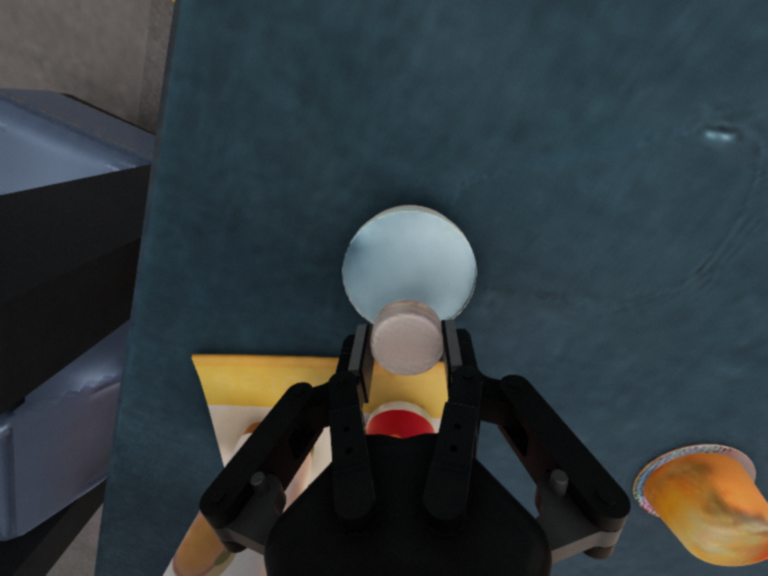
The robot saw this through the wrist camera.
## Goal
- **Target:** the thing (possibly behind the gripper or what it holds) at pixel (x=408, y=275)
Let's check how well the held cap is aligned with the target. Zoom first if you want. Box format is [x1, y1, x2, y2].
[240, 160, 560, 480]
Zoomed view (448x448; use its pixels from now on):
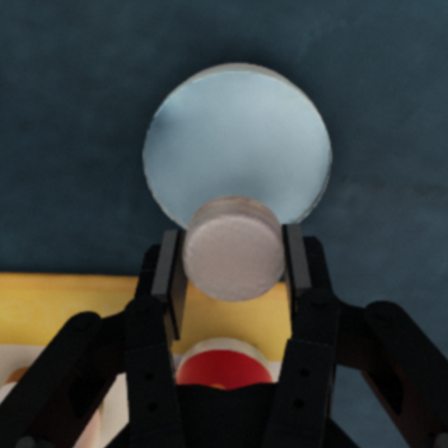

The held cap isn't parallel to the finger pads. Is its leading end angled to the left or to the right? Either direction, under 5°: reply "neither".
neither

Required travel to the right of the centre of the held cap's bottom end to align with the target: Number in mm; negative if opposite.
0

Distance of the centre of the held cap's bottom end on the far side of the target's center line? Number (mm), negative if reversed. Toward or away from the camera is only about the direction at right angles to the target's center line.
+23

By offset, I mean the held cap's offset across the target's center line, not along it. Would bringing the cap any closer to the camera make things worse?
No
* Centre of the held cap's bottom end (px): x=234, y=238
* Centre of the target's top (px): x=235, y=161
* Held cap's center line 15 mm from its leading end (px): x=233, y=258
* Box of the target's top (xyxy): [145, 70, 328, 239]
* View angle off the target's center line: 23.5°
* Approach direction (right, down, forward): [0.07, -0.43, 0.90]
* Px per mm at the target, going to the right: 2.4
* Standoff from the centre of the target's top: 24 mm
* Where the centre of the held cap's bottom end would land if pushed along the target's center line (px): x=234, y=209
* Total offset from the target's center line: 23 mm
